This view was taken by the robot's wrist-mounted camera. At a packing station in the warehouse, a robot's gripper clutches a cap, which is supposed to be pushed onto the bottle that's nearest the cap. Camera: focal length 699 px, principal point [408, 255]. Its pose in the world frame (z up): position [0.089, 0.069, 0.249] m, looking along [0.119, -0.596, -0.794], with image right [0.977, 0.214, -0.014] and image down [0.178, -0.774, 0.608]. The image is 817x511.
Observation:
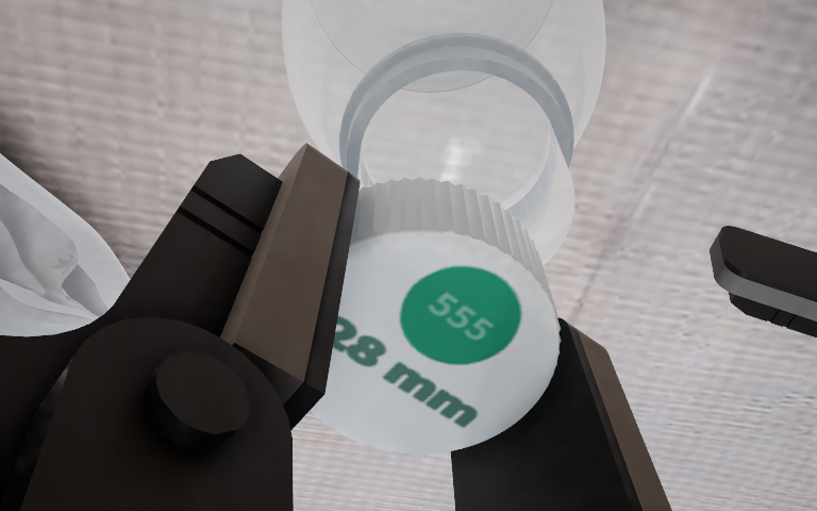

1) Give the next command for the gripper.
Tilt the cap's rear end 6.6° away from the viewer, pivoting on its leading end. Shift the cap 6.1 mm to the right and 8.7 mm toward the viewer. Then slide it straight on.
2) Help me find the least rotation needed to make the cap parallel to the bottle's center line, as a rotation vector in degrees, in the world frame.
[7, 1, 0]
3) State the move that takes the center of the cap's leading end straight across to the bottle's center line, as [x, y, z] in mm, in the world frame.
[3.5, 10.0, 0.0]
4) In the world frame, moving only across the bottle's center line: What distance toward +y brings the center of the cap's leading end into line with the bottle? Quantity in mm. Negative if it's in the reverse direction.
10.0
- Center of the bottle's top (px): [464, 213]
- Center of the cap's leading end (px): [416, 291]
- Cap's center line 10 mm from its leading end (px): [416, 342]
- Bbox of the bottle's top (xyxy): [354, 111, 574, 296]
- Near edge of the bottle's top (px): [463, 111]
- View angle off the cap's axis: 33.7°
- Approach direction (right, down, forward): [0.01, -0.61, 0.79]
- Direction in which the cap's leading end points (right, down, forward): [0.01, -0.51, 0.86]
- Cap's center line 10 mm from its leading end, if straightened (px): [416, 350]
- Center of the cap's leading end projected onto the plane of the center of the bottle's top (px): [416, 272]
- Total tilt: 6.7°
